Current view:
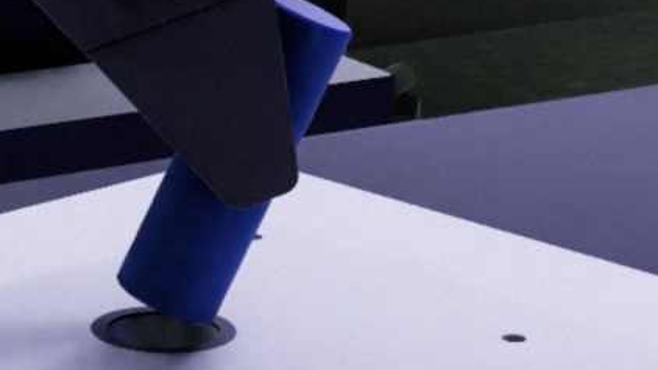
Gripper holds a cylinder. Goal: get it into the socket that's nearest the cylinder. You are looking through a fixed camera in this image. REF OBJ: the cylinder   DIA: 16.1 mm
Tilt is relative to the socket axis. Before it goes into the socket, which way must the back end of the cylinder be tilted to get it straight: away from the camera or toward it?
The back end must be tilted 3° toward the camera.
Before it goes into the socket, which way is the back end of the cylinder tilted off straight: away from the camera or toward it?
The back end is tilted 3° away from the camera.
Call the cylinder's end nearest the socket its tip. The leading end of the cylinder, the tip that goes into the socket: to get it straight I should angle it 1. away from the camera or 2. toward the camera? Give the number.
1
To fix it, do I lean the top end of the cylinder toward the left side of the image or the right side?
Left side
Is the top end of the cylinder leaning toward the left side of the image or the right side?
Right side
